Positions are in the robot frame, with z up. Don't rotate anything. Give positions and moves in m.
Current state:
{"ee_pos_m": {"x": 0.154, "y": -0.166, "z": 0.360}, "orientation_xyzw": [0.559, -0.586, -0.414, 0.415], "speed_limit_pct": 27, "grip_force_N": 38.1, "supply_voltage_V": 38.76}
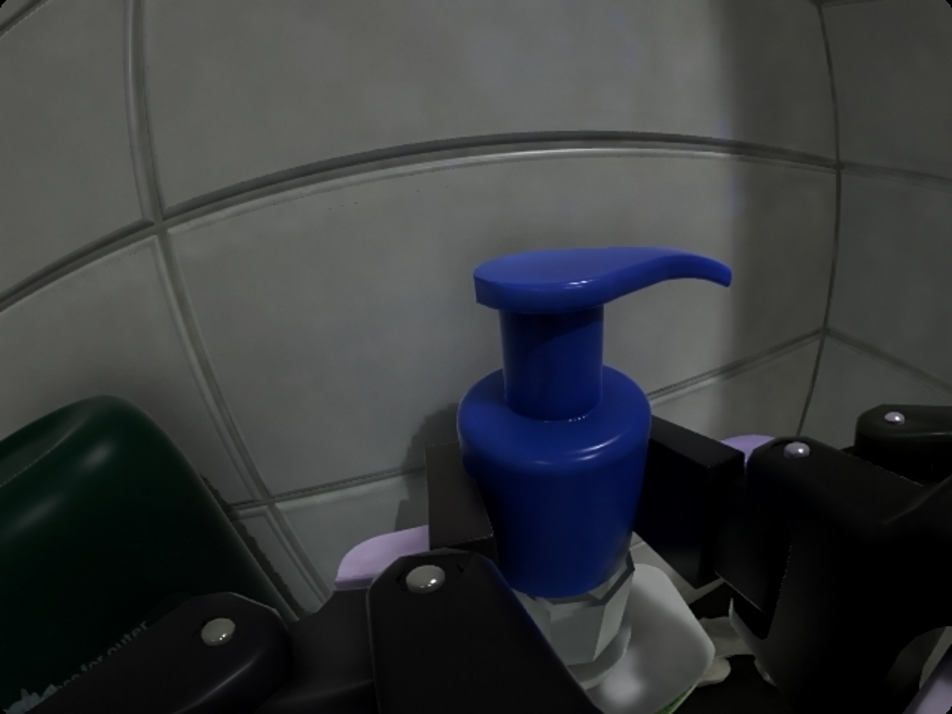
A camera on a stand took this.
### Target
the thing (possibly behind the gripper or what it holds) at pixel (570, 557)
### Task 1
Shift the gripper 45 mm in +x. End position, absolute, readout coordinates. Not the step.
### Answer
{"x": 0.199, "y": -0.166, "z": 0.360}
